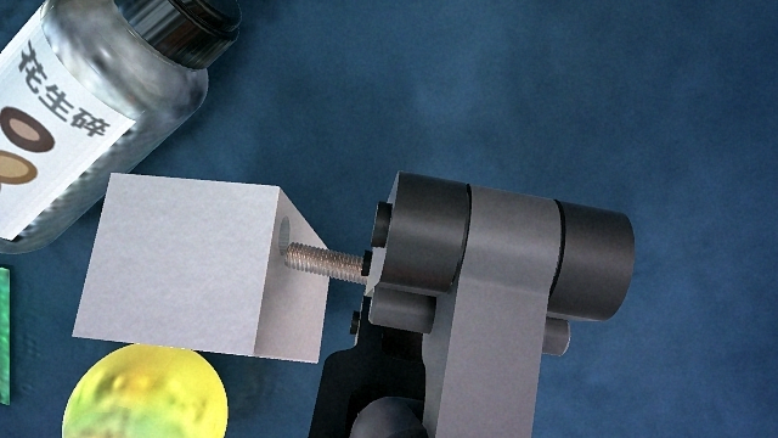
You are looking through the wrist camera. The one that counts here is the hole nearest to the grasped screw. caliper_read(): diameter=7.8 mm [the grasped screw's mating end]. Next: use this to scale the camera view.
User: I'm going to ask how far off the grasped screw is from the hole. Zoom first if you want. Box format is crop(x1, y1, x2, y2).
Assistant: crop(230, 190, 380, 340)
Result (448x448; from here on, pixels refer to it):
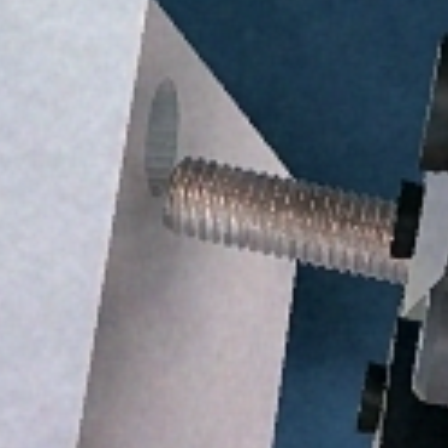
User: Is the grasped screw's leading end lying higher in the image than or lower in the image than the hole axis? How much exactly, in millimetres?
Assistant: Lower, 5.3 mm
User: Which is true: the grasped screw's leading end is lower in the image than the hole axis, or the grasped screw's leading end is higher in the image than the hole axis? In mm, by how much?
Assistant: Lower, 5.3 mm
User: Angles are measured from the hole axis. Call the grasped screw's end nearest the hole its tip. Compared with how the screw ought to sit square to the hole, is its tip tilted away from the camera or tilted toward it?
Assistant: Toward it
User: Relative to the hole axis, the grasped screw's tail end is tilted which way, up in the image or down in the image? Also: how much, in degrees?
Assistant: Down, 7 degrees
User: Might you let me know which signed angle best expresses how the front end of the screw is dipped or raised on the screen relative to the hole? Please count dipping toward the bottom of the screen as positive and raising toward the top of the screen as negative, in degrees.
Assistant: -7°
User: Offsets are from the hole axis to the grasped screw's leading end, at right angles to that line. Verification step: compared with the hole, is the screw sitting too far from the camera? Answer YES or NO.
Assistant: NO
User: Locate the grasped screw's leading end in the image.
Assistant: x=171, y=192
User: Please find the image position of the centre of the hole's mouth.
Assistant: x=162, y=137
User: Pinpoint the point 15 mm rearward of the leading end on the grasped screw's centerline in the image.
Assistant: x=323, y=226
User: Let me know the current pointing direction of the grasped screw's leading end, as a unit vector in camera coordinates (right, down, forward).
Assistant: [-0.98, -0.21, 0.02]
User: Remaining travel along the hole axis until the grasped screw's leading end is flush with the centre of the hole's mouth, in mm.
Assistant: 3.0 mm
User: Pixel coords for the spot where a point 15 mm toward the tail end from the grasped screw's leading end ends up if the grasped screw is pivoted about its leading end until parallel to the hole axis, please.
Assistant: x=324, y=206
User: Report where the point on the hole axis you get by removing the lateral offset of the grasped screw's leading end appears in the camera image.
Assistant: x=191, y=140
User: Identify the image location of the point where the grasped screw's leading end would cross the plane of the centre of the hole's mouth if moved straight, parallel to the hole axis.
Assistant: x=141, y=190
